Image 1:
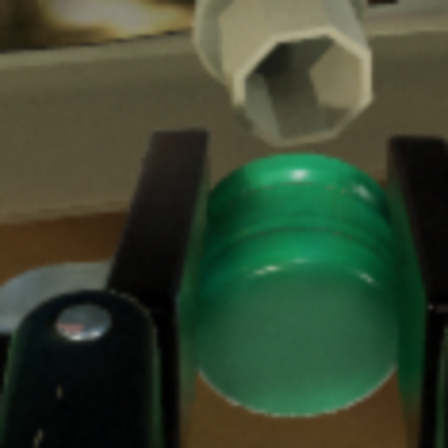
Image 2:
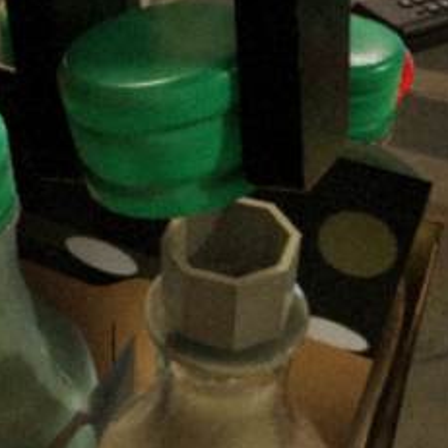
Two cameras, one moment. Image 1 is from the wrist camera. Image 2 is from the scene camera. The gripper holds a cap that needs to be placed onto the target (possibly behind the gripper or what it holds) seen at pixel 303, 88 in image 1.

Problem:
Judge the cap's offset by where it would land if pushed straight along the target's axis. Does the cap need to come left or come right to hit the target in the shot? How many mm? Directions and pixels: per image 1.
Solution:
Right, 6.3 mm

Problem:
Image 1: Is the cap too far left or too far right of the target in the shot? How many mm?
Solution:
Left, 6.3 mm

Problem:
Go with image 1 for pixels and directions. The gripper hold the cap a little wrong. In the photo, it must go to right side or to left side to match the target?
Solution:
Right side

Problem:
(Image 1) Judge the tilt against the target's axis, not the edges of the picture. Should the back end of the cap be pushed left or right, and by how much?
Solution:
Right, 11.9°

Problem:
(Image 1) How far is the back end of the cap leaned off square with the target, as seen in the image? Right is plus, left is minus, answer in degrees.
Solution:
-11.9°

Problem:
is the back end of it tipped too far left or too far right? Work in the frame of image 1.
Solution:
left

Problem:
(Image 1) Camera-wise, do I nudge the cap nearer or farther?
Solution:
nearer
